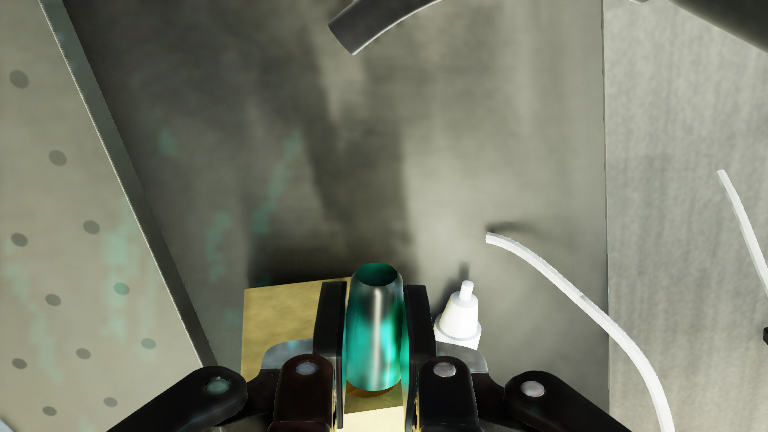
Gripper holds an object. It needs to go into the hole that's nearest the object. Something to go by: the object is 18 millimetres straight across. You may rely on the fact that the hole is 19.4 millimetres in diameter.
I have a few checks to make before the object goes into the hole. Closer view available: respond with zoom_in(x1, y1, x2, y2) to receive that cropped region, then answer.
zoom_in(260, 212, 480, 432)
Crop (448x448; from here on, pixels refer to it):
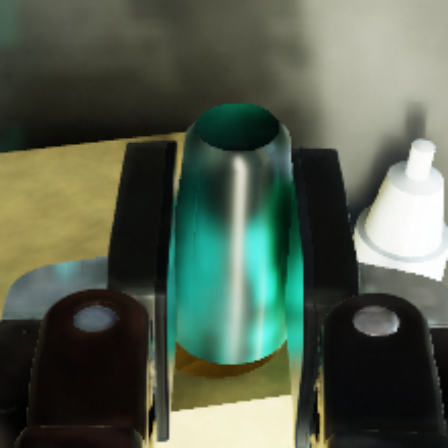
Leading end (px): (231, 318)
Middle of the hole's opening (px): (219, 328)
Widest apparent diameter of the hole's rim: 134 px
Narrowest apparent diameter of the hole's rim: 94 px
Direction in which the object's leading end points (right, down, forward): [-0.01, 0.86, 0.51]
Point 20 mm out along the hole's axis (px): (213, 221)
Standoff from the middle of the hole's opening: 2 mm
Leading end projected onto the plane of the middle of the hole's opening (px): (231, 328)
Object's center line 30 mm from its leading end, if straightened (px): (223, 150)
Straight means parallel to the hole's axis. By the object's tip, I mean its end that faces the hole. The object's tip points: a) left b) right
a
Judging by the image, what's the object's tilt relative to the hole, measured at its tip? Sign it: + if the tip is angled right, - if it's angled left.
-2°
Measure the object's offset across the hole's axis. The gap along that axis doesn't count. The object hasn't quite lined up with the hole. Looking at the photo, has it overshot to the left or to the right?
It has overshot to the right.
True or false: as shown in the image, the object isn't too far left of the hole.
True
